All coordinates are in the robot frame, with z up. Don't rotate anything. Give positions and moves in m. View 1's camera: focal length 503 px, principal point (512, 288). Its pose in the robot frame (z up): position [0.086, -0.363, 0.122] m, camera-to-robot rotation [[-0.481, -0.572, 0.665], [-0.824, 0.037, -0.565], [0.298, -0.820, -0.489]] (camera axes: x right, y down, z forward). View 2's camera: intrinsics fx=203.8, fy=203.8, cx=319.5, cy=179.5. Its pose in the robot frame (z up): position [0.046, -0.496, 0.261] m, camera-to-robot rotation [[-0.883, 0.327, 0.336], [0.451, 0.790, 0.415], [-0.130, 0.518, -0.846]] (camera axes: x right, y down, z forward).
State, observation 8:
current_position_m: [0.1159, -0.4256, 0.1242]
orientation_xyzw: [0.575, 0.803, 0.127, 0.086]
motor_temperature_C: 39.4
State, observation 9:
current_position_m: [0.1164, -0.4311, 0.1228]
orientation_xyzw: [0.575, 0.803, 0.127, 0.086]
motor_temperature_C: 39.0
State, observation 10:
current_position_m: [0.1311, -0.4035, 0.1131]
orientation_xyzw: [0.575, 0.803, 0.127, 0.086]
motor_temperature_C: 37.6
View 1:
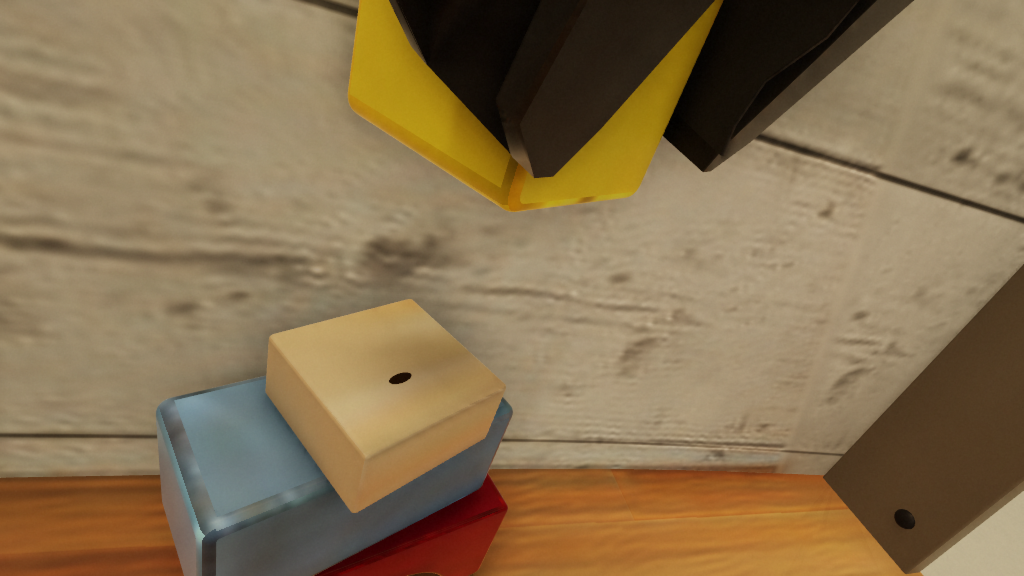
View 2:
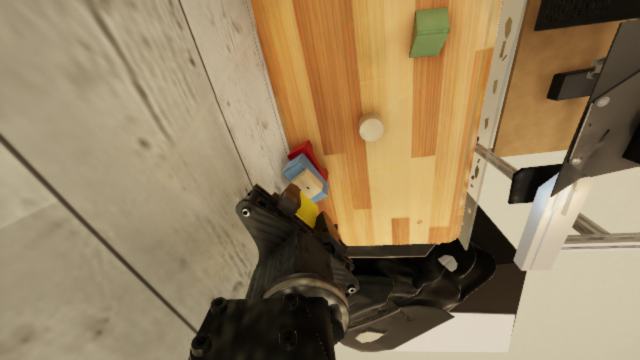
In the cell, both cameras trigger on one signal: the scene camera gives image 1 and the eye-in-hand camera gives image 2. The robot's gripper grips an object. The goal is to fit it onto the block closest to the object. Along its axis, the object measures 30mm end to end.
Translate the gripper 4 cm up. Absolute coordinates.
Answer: [0.1311, -0.4035, 0.1531]
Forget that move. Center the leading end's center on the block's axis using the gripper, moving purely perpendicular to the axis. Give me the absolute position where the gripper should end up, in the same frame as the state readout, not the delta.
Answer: [0.1361, -0.3984, 0.1131]
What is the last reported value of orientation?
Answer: [0.575, 0.803, 0.127, 0.086]
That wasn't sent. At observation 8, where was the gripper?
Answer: [0.1159, -0.4256, 0.1242]
